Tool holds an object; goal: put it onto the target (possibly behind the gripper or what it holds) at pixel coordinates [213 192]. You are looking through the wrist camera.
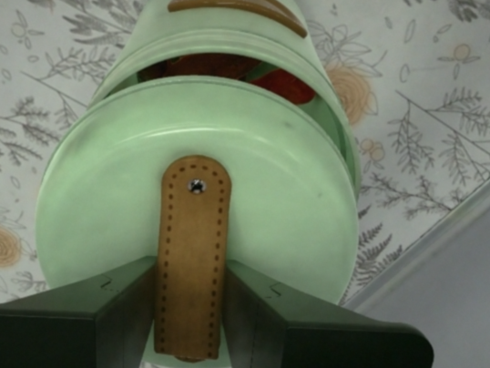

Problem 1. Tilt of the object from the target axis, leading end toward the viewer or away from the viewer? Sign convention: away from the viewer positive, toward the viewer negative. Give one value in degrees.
-1

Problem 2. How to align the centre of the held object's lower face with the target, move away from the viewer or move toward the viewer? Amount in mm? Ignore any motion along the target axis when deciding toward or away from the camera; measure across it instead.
Toward, 11.1 mm

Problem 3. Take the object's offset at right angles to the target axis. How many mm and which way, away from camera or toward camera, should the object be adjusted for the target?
11.1 mm toward the camera.
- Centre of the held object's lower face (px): [197, 225]
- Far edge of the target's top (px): [204, 302]
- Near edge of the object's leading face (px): [208, 75]
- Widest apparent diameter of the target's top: 291 px
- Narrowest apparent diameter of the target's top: 255 px
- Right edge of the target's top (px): [358, 203]
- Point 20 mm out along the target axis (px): [211, 223]
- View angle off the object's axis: 35 degrees
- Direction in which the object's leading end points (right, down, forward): [0.02, -0.55, 0.83]
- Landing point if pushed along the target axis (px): [198, 217]
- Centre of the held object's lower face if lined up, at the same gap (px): [213, 200]
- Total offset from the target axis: 12.1 mm
